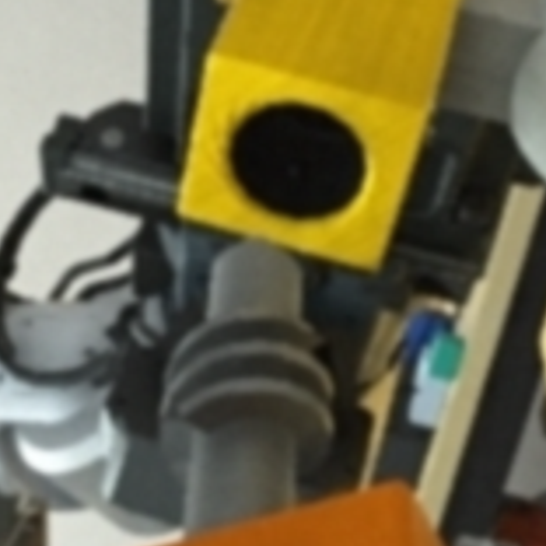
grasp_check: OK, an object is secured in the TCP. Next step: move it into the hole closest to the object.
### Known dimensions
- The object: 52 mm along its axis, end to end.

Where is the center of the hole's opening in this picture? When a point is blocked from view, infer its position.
(295, 165)

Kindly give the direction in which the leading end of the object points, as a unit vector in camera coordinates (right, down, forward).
[0.16, -0.59, 0.79]

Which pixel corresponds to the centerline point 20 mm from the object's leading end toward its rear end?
(246, 404)

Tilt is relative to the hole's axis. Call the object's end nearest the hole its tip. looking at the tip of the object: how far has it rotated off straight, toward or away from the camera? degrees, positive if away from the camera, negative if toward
+6°

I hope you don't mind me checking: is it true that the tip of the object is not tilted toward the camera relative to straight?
Yes

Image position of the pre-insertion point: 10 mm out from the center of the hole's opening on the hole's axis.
(273, 230)

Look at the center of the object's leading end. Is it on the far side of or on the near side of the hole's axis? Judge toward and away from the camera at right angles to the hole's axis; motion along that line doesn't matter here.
Near side

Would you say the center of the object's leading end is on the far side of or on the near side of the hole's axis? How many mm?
2.4 mm to the near side

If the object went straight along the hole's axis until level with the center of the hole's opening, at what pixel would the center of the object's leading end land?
(294, 142)

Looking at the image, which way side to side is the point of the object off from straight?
Left

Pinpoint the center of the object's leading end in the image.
(258, 246)

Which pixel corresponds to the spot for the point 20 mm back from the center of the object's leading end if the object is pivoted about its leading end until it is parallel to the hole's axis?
(200, 411)

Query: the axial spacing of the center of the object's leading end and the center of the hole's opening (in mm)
15.6

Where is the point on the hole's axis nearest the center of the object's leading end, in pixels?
(259, 270)
